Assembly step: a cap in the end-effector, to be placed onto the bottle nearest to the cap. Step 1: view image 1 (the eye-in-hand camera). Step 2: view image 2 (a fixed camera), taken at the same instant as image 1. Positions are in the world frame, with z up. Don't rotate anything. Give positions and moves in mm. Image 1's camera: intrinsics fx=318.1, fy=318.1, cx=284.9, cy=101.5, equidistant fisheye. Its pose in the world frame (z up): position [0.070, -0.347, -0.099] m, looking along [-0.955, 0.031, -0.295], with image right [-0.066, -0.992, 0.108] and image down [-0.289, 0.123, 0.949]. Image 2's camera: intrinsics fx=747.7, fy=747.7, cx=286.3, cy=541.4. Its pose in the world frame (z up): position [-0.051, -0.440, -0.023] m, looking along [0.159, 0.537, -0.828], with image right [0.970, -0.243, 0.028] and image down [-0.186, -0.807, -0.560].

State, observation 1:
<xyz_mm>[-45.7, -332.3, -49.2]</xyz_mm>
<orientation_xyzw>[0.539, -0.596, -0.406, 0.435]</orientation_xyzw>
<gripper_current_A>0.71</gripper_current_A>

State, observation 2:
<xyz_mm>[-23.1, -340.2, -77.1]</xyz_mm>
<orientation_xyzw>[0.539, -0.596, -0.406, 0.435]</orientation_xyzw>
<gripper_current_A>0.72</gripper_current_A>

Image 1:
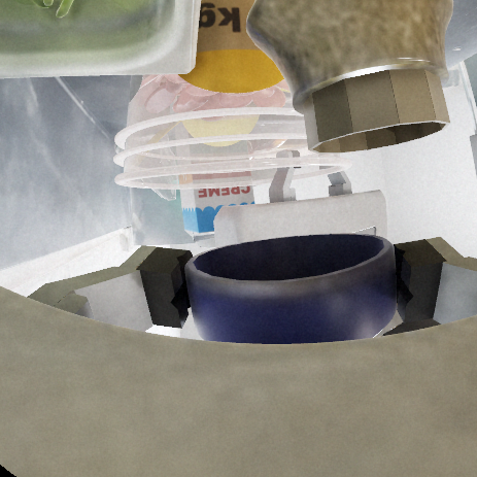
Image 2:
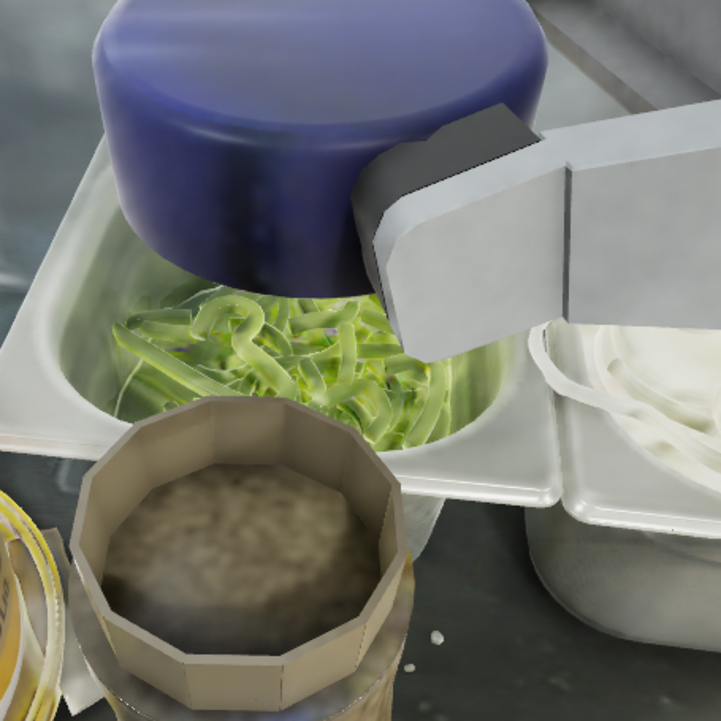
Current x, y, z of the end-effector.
[-23.1, -340.2, -77.1]
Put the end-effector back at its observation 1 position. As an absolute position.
[-45.7, -332.3, -49.2]
